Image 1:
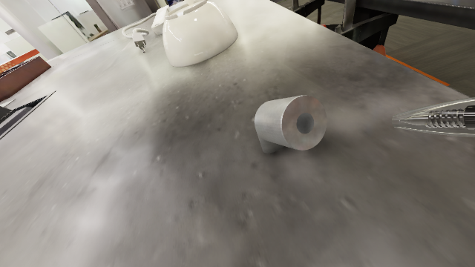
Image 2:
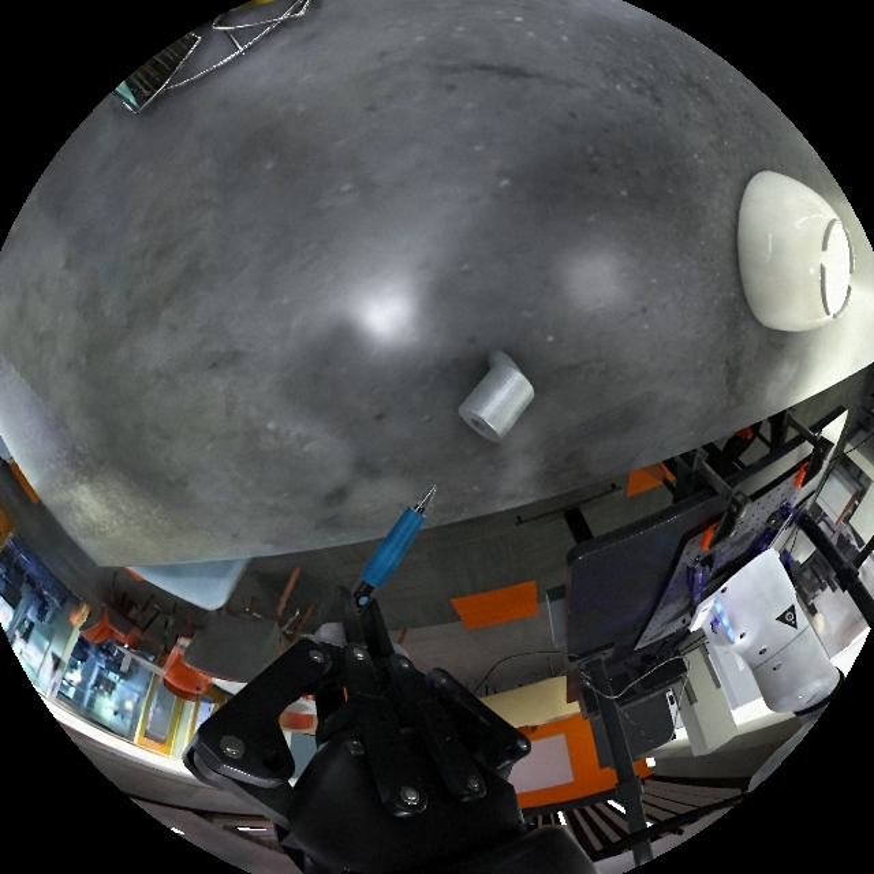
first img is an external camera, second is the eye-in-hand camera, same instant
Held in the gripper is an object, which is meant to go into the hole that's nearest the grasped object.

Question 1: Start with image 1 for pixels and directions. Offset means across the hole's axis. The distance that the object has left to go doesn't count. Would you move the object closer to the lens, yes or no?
No
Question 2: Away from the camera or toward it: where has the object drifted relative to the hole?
Toward it
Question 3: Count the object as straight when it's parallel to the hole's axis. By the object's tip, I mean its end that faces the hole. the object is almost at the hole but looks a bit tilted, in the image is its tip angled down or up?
its tip is angled down.
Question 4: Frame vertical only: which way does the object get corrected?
Toward the bottom
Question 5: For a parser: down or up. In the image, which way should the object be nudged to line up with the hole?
down
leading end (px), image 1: x=395, y=120
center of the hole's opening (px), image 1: x=305, y=123
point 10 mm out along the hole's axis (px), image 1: x=322, y=124
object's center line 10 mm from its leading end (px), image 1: x=456, y=118
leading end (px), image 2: x=434, y=485
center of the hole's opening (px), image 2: x=478, y=425
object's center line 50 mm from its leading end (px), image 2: x=375, y=573
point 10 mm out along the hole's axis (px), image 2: x=466, y=441
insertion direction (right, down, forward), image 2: [0.63, -0.76, 0.15]
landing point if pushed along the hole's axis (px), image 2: x=482, y=426
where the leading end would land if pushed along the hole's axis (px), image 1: x=303, y=118
